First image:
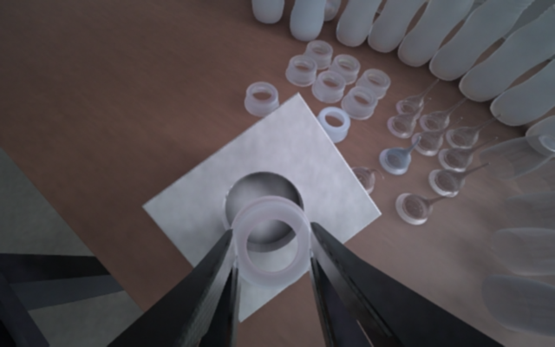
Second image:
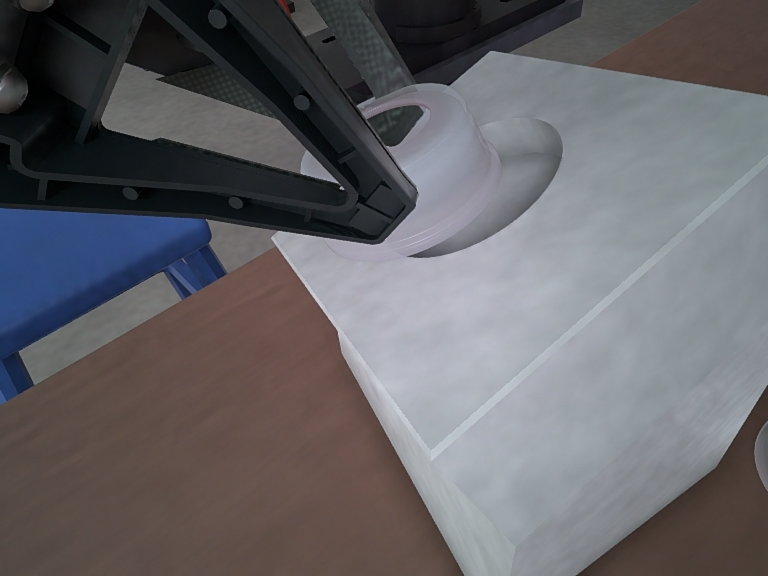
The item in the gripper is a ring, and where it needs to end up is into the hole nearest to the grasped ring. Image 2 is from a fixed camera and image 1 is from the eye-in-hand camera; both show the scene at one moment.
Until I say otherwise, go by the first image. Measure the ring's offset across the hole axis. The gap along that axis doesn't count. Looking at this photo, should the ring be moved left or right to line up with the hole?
It should be moved left.

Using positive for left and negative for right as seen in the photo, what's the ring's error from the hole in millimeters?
-2.7 mm

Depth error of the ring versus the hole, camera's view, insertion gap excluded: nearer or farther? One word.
farther

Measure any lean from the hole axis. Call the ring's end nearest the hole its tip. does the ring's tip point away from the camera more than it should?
yes

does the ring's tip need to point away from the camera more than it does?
no
